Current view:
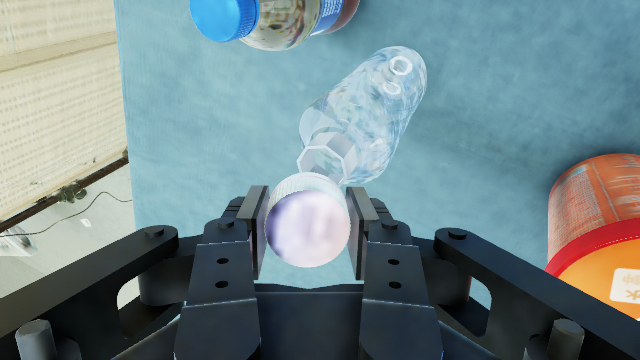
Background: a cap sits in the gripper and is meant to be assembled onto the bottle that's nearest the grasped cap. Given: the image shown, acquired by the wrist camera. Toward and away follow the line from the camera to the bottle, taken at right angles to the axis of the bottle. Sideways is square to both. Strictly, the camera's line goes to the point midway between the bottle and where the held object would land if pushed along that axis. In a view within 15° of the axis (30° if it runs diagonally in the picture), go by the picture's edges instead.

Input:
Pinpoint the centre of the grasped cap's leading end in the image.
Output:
x=307, y=209

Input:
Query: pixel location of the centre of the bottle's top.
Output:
x=321, y=169

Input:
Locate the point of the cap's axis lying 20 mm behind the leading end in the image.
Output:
x=307, y=230

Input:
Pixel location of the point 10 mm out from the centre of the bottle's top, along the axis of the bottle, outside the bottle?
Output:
x=313, y=179

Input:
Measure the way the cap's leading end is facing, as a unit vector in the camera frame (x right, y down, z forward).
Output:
[-0.03, -0.30, 0.95]

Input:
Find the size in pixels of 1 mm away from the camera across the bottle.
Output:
1.7

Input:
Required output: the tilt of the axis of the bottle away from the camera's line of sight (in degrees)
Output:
36 degrees

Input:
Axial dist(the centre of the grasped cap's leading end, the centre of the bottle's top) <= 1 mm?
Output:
No

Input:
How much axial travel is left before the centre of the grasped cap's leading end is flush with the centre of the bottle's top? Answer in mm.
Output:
33.2 mm

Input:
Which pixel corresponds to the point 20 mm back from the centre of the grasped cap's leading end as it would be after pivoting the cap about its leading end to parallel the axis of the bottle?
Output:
x=285, y=239

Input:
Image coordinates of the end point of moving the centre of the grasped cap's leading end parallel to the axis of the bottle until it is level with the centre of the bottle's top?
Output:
x=335, y=172

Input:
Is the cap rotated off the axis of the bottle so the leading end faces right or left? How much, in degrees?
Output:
Left, 12 degrees

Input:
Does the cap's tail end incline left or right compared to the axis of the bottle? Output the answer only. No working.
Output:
Right

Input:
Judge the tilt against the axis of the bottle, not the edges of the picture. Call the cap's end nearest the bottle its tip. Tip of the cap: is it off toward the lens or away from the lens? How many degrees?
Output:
Away from the lens, 25°

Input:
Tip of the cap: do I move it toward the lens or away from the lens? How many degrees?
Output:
Toward the lens, 25°

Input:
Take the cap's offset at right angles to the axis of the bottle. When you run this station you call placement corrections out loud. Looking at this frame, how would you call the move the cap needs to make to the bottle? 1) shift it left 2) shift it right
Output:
1
